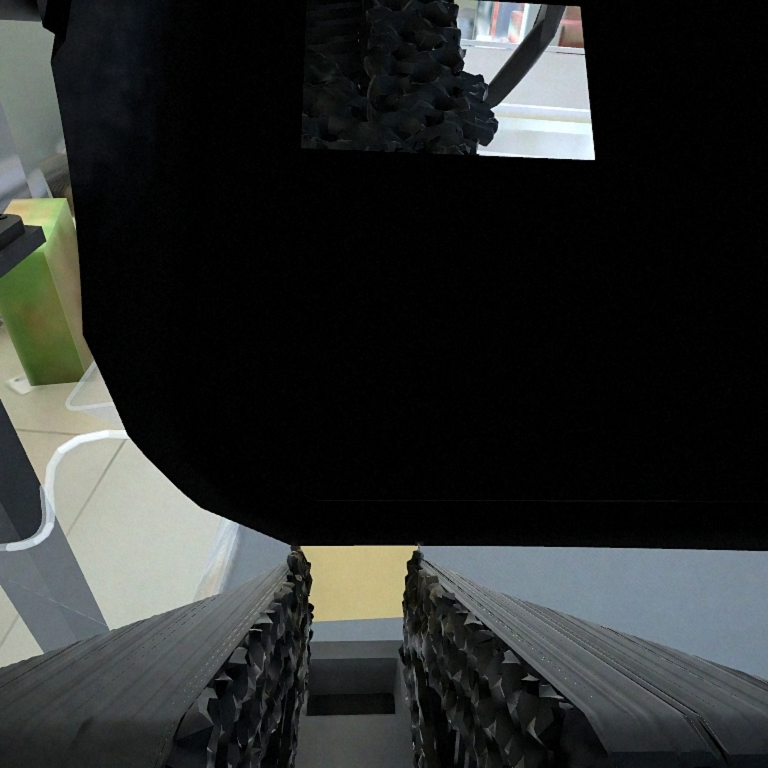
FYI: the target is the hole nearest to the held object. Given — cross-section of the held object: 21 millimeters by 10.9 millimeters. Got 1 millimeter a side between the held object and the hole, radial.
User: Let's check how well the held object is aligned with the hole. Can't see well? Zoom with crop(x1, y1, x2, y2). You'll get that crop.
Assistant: crop(250, 468, 550, 768)
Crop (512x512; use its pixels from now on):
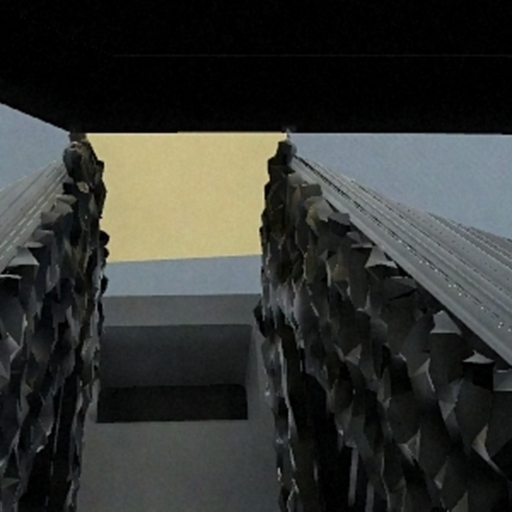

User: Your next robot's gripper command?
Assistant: Swing the held object's top 7° closer to the camera, pivoting on its lower end. Twist it 2° clockwise, as seen from its top. Shift the held object 1.5 mm closer to the camera. Then push it straight in.

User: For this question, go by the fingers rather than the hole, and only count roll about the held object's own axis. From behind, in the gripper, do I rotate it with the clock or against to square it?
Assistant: with

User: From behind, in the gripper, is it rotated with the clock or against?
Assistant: against
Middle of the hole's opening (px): [175, 371]
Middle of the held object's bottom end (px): [180, 221]
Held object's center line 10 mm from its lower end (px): [182, 162]
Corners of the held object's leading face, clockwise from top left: [91, 188], [262, 180], [274, 257], [88, 267]
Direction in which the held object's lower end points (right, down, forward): [-0.05, 0.86, 0.51]

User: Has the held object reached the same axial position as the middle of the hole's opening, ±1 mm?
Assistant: No
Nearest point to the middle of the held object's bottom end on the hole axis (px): [180, 233]
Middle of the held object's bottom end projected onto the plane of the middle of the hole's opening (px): [174, 360]
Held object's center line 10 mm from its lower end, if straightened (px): [182, 171]
